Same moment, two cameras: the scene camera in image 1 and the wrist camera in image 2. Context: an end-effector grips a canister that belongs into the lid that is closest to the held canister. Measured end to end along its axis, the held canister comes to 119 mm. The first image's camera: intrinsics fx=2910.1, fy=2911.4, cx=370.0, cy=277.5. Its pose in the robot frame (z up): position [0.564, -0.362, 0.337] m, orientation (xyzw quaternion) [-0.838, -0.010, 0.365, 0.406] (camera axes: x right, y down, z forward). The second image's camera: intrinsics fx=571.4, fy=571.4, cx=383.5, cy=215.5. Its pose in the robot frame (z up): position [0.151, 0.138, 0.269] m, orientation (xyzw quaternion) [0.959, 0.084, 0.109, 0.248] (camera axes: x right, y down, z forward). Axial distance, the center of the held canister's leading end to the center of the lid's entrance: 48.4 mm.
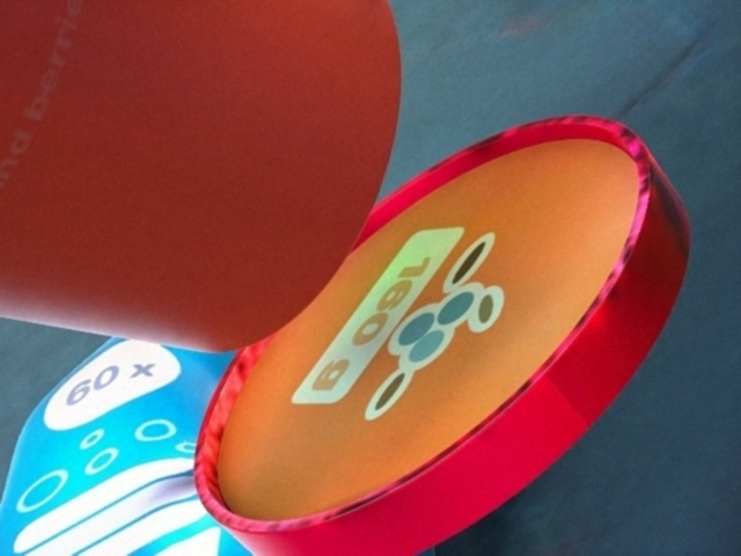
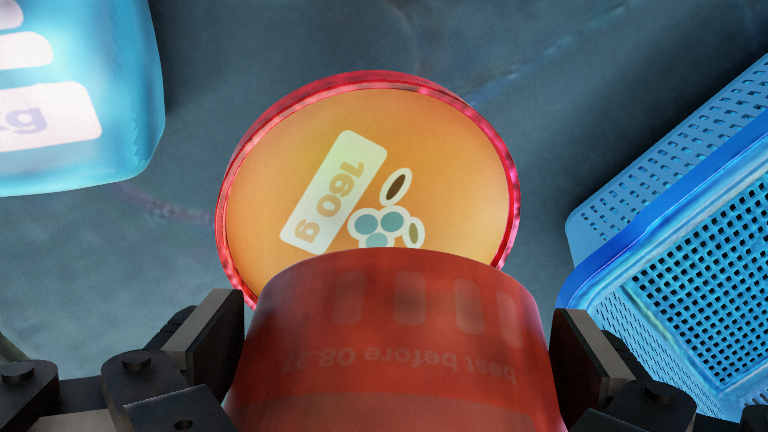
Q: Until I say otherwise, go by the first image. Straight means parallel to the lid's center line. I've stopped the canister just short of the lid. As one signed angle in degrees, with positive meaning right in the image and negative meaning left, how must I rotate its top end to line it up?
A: 23°
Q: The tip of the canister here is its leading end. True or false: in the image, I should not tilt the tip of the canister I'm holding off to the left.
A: False
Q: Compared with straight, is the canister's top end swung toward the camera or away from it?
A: The top end is swung toward the camera.
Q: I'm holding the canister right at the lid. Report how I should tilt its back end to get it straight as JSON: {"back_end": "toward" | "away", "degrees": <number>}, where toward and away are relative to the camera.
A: {"back_end": "away", "degrees": 17}
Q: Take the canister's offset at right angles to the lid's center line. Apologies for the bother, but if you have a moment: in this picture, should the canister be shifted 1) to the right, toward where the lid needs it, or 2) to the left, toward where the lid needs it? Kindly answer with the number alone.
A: 1
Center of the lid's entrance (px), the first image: x=414, y=314
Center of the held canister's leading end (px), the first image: x=264, y=149
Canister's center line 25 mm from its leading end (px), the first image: x=163, y=110
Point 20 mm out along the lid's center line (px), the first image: x=354, y=246
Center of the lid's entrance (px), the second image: x=374, y=231
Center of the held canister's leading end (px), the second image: x=397, y=316
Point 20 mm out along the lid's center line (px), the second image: x=383, y=261
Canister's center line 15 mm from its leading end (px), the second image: x=395, y=363
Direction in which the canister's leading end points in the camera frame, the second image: [0.05, -0.82, 0.57]
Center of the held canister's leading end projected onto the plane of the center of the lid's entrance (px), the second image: x=373, y=233
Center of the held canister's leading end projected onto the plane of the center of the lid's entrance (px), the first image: x=412, y=317
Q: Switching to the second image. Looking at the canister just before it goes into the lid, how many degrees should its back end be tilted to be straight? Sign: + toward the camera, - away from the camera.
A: +23°
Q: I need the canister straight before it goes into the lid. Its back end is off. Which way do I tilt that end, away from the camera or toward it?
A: Toward the camera.
